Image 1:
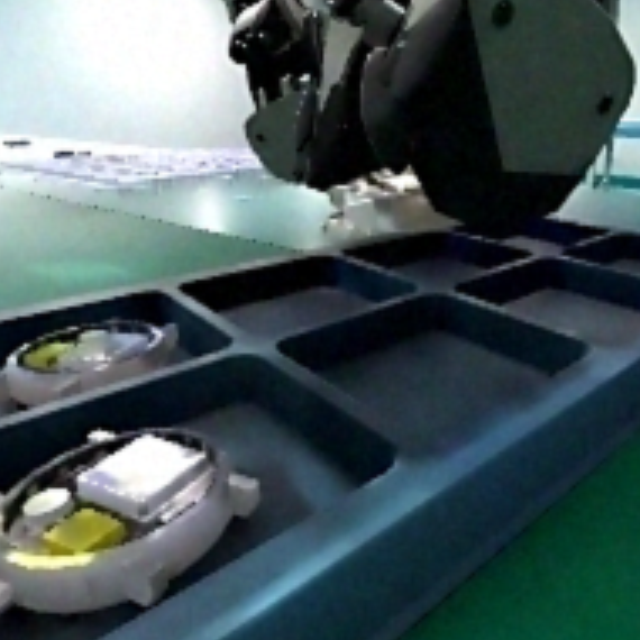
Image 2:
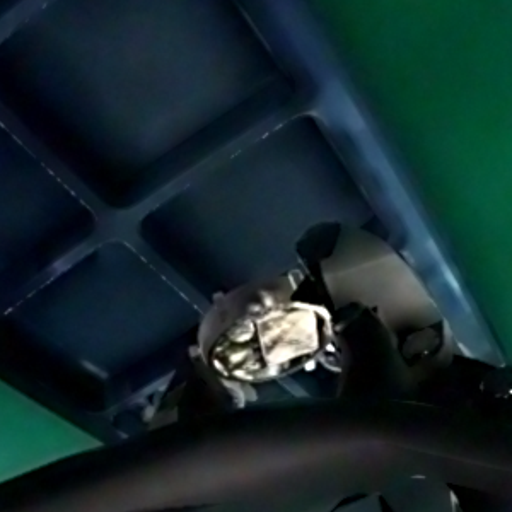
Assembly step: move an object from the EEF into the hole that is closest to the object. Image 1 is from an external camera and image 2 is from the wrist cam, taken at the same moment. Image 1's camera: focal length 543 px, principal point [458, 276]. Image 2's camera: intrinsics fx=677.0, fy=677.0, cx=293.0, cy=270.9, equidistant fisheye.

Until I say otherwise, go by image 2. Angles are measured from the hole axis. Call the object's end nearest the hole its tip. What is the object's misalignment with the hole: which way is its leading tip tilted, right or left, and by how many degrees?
Left, 2 degrees

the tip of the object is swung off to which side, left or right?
left

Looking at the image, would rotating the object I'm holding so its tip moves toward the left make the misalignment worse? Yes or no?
Yes

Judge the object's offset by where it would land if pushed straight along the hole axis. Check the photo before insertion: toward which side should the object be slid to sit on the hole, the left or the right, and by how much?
The right, 10.7 mm

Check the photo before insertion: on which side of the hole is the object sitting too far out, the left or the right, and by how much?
The left, 10.7 mm

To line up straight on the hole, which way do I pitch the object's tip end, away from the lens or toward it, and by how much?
Away from the lens, 8°
